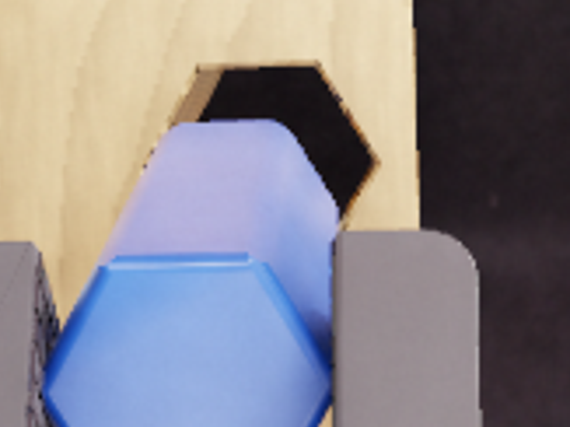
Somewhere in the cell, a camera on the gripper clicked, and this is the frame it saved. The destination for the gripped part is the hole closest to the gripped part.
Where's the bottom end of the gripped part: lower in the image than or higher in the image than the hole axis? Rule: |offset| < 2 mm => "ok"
Lower

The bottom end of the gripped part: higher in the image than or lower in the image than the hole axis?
Lower

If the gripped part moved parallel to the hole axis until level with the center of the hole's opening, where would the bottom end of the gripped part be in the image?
[232, 215]

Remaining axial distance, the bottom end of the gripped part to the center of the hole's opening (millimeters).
Unclear when looking along the axis: probably 0 to 6 mm. A side view would settle it.

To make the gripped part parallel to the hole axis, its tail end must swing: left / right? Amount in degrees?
Left, 1°

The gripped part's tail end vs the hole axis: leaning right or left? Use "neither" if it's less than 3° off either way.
neither

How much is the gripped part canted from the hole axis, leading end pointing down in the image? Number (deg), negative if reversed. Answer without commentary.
-6

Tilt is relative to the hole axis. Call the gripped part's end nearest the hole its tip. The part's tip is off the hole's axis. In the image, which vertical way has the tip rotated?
Up

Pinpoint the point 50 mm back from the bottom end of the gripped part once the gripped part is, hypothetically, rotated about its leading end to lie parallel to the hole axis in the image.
[169, 277]

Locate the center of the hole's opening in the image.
[262, 167]

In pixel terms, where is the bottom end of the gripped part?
[230, 217]

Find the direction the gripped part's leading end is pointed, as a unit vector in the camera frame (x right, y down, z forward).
[0.03, -0.16, 0.99]

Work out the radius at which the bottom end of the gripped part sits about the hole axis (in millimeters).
4 mm
